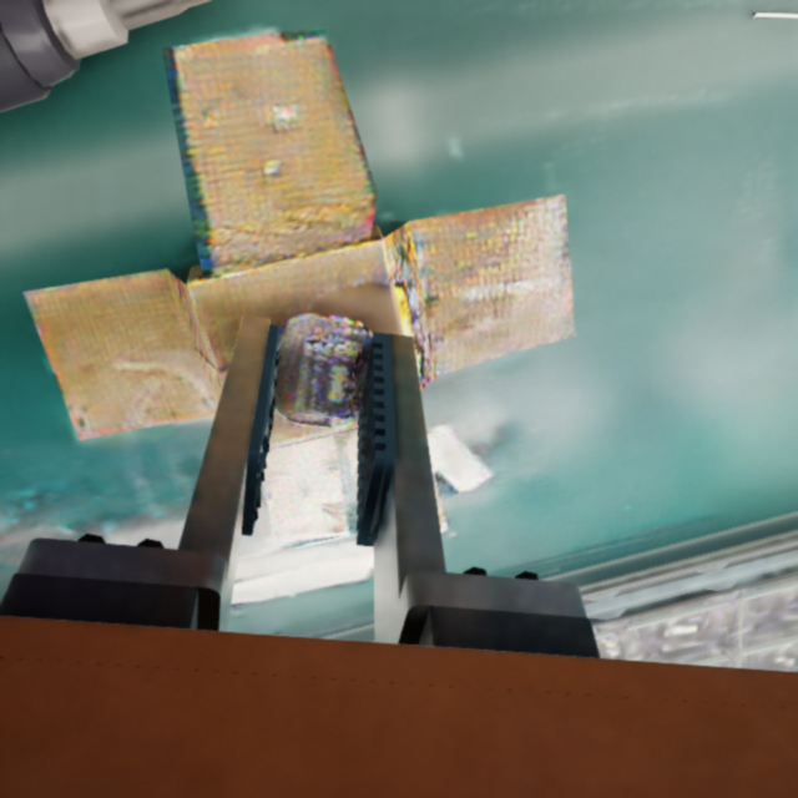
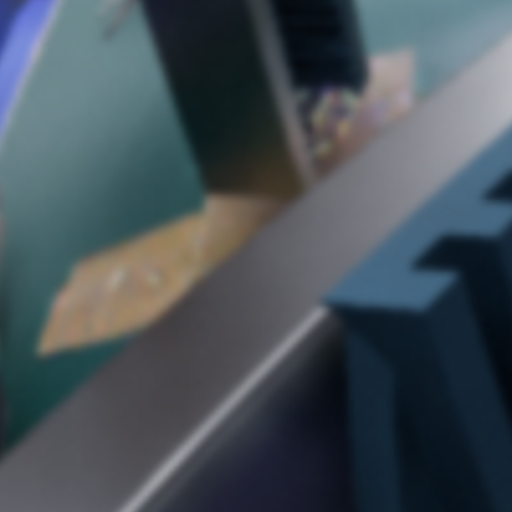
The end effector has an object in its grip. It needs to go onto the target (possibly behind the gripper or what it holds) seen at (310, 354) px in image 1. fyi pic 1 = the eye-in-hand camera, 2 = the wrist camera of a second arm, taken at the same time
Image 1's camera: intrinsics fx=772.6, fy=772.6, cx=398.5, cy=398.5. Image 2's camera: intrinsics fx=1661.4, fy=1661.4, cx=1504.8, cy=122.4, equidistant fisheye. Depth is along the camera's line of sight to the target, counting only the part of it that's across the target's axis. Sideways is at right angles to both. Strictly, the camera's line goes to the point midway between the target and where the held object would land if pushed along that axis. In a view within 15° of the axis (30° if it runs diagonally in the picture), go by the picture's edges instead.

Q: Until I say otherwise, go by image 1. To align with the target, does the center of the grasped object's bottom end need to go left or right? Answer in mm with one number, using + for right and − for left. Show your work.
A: Leading end at [323, 372], target at [310, 354]
Gap along the axis ≈ 10.0 mm
Pushed straight on, it lands at [320, 352]
Its miss has a component of 10.2 px right
Scale that way ≈ 4.24 px/mm
Offset = 10.2 / 4.24 = 2.4 mm
=> -2.4
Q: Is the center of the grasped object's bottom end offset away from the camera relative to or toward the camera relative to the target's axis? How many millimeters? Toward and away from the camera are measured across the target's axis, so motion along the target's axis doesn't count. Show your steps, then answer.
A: Image 1: leading end at [323, 372], target at [310, 354]
Image 2: leading end at [288, 127], target at [305, 177]
Let g be the gap along the axis, d the offset away from image 1's camera, and s the offset to the right in image 1
s ≈ 2.4 mm
In image 1 it looks 4.2 mm out along the axis: 0.44 g + 0.9 d - 0.01 s = 4.2
In image 2 it looks 10.0 mm out along the axis: 0.89 g - 0.19 d + 0.41 s = 10.0
Solving: g = 10.1 mm, d = -0.2 mm
=> Toward, 0.2 mm
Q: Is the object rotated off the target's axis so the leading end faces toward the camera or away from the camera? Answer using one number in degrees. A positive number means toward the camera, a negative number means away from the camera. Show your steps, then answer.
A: Leading end at [323, 372]
10 mm back along its center line: [321, 395]
If it were straight, that would be at [325, 393]
The difference has a component of 1.6 px away from the camera
At about 4.05 px/mm, that's 1.6 / 4.05 = 0.4 mm
Its rear end leans asin(0.4 / 10) = 2° that way, so its leading end points toward the camera
=> +2
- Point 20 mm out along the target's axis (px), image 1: [314, 395]
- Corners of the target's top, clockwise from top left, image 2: [214, 154], [416, 85], [411, 203], [187, 279]
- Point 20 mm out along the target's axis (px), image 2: [269, 90]
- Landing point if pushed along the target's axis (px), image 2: [306, 170]
